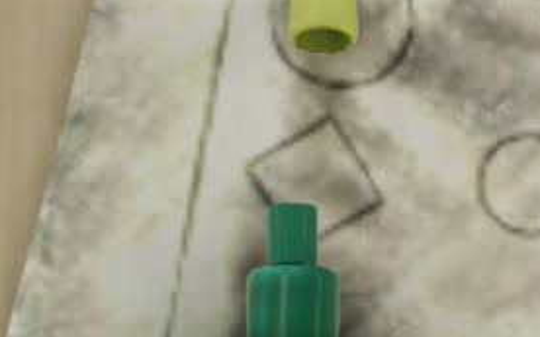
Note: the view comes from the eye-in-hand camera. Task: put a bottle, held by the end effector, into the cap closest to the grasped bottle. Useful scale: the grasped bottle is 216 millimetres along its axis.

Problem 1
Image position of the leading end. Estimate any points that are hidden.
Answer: (292, 208)

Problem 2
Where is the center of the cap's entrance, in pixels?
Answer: (323, 40)

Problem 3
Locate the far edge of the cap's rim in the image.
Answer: (322, 53)

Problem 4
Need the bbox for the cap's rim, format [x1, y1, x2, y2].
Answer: [295, 27, 351, 53]

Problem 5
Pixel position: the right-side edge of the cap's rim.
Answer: (351, 41)

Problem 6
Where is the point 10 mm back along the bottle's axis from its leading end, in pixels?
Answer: (292, 266)

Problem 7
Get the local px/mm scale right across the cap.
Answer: 5.8

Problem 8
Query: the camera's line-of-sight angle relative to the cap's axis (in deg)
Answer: 66

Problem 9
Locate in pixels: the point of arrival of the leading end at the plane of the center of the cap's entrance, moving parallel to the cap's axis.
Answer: (294, 44)
